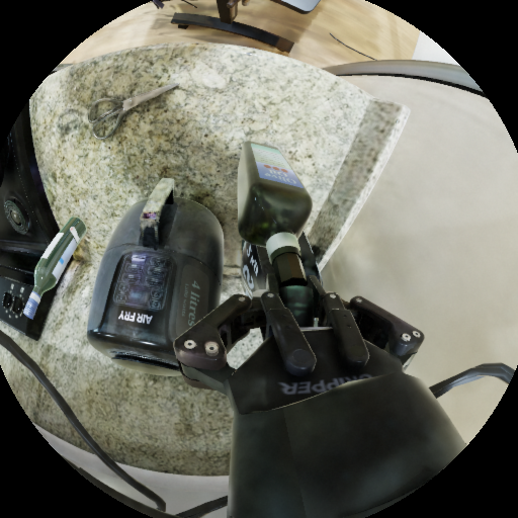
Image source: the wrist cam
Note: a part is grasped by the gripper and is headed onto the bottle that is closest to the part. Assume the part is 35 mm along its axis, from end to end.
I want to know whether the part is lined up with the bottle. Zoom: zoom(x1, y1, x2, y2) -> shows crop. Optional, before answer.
zoom(250, 250, 360, 360)
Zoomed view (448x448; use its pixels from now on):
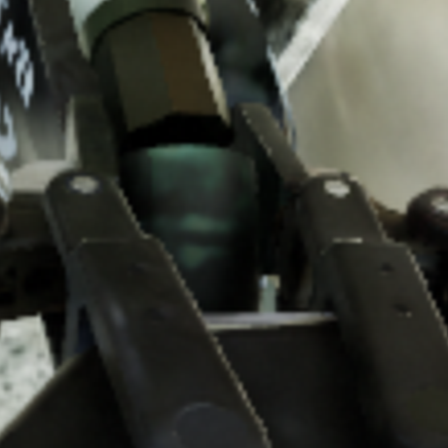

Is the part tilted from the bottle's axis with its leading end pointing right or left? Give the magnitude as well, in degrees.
Right, 11.7 degrees

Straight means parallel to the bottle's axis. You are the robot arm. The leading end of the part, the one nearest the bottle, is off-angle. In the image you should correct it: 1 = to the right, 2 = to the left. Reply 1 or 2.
2

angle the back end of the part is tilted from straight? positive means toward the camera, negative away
-13.8°

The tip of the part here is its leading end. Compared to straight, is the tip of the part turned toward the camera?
Yes
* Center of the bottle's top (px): (175, 148)
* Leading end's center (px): (178, 169)
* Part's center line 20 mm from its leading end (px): (180, 268)
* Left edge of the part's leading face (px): (101, 172)
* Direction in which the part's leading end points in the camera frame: [0.04, -0.90, 0.44]
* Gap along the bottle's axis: 4.8 mm
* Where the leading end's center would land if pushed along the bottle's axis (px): (173, 149)
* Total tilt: 18.0 degrees
